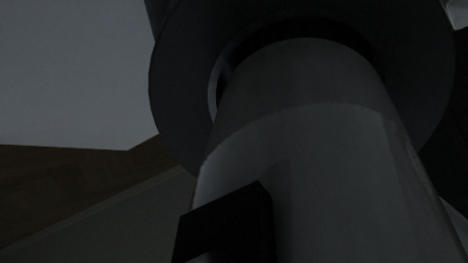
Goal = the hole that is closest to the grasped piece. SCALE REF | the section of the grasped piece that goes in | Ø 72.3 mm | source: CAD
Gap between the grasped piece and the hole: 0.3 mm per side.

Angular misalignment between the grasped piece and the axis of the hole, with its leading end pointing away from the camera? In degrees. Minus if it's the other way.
-1.7

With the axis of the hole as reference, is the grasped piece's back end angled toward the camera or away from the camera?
away

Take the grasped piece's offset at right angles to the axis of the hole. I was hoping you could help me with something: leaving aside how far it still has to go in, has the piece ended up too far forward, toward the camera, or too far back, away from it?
back

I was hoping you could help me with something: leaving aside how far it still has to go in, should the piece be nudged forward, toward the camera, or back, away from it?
forward

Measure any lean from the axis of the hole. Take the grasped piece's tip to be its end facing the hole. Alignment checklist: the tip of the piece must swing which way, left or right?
left

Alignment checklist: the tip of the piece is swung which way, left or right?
right
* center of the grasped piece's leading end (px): [301, 111]
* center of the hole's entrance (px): [299, 98]
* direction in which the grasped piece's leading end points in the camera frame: [0.08, -0.61, 0.79]
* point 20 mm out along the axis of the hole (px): [306, 123]
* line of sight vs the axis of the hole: 30.9 degrees
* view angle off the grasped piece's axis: 34.8 degrees
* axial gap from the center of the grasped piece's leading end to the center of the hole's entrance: 5 mm
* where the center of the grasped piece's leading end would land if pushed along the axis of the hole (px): [300, 105]
